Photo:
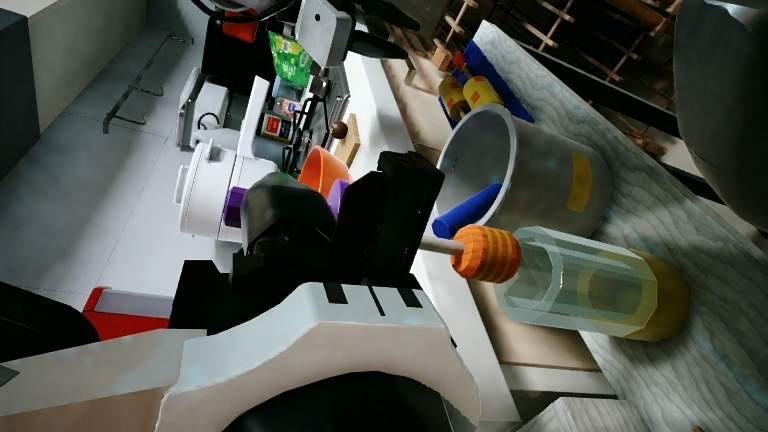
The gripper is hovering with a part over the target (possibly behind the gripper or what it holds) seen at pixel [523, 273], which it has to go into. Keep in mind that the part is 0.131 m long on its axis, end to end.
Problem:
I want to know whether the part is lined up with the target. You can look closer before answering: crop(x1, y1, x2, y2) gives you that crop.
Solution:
crop(400, 190, 600, 390)
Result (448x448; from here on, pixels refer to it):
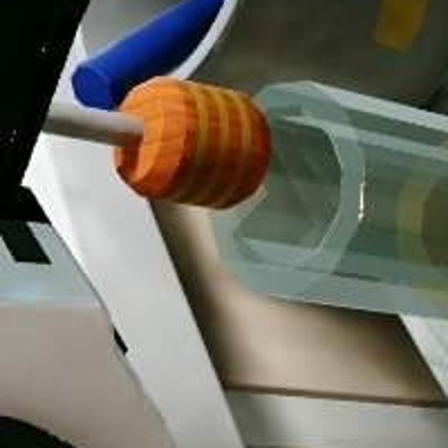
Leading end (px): (241, 153)
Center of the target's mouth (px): (277, 187)
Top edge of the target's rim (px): (291, 107)
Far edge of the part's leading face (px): (212, 148)
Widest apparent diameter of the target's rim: 162 px
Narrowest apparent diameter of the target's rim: 114 px
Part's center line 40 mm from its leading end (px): (75, 122)
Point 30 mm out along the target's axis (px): (162, 164)
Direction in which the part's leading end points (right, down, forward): [0.94, 0.19, 0.28]
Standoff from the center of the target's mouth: 6.5 mm
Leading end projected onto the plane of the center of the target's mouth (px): (264, 158)
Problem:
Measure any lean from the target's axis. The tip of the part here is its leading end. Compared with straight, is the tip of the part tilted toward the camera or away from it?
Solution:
The tip is tilted 5° toward the camera.
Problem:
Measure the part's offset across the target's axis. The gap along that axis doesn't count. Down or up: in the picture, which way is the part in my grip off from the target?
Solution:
up
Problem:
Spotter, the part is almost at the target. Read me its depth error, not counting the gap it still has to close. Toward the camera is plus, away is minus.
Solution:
-5.6 mm
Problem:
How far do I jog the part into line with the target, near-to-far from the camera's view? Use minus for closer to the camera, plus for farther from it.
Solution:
-5.6 mm
